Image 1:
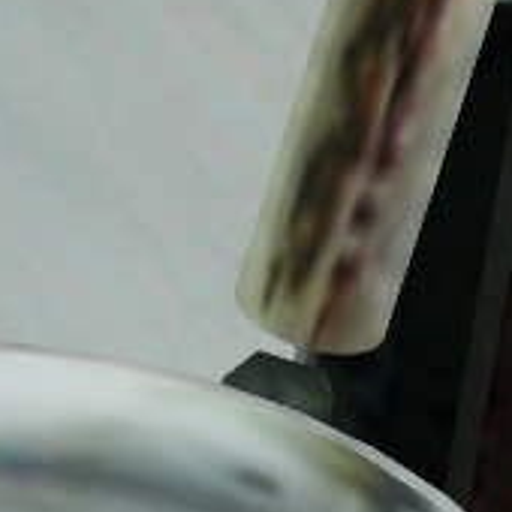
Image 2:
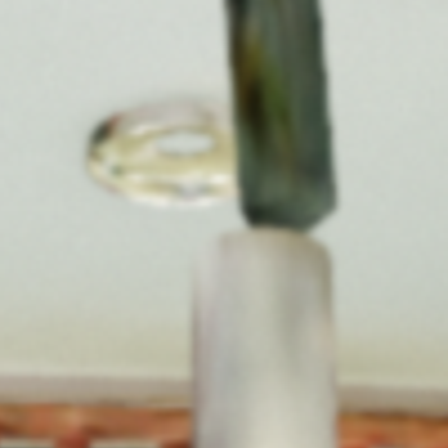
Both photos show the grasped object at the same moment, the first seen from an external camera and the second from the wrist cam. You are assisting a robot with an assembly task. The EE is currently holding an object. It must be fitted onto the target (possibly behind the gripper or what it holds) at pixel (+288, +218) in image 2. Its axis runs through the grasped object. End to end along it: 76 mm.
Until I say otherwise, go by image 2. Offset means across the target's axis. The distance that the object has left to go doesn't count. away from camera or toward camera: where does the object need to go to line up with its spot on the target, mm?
away from camera, 2 mm
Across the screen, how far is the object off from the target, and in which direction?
3 mm to the left
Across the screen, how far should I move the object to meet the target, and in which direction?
3 mm to the right
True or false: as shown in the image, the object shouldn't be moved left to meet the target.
True
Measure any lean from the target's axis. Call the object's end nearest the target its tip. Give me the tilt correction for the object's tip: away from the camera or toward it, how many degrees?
Toward the camera, 8°
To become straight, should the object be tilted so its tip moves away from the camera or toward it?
It should be tilted so its tip moves toward the camera.
